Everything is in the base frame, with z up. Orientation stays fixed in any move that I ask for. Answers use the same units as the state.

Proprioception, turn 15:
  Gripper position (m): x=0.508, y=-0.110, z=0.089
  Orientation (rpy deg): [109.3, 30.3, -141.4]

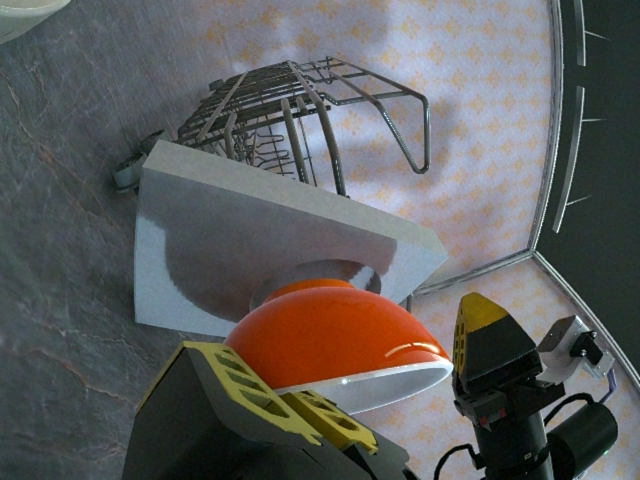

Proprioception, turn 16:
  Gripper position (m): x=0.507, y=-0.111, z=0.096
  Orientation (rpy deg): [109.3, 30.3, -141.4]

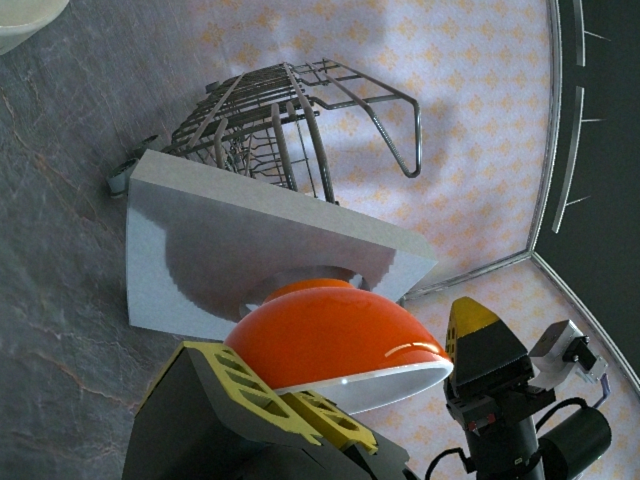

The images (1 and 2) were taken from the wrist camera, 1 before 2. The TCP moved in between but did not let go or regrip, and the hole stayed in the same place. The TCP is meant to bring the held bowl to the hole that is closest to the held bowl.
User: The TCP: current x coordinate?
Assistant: 0.507 m
